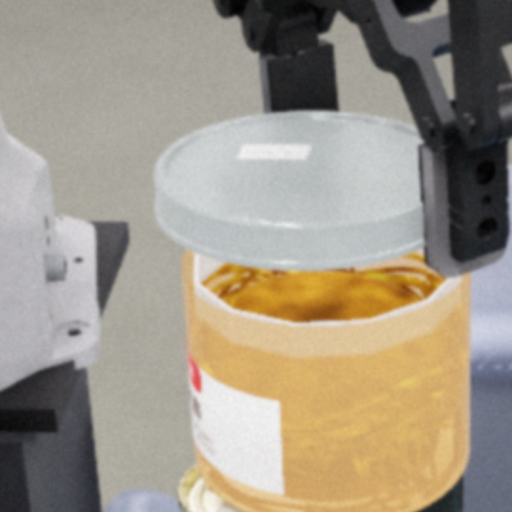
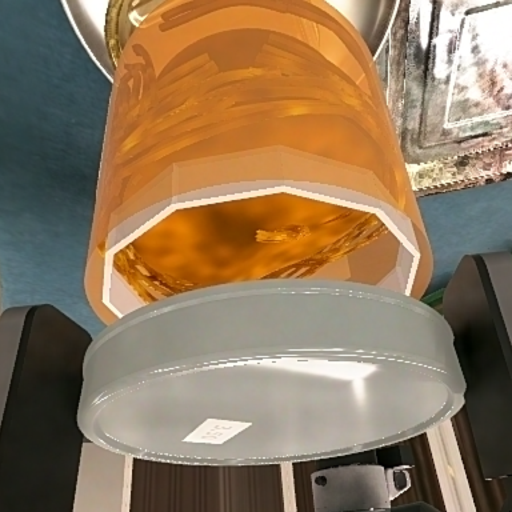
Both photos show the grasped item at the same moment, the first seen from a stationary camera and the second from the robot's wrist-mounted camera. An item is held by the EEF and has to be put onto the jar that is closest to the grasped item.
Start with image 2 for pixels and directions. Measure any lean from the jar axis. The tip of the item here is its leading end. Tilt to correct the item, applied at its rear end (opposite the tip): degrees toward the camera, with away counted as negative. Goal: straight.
-2°
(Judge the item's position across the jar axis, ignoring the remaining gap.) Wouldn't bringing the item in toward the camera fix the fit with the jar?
Yes
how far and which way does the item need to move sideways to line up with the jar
1 mm left
